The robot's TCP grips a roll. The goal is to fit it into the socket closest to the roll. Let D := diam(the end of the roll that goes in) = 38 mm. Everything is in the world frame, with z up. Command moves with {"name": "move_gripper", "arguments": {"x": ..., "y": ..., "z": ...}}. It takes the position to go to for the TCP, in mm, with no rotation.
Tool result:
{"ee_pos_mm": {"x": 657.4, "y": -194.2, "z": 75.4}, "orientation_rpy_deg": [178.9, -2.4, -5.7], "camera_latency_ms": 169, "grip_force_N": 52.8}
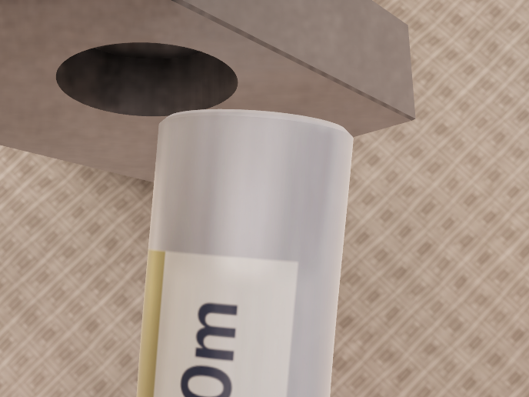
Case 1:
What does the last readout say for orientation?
[178.9, -2.4, -5.7]

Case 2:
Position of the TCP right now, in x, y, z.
{"x": 657.4, "y": -194.2, "z": 75.4}
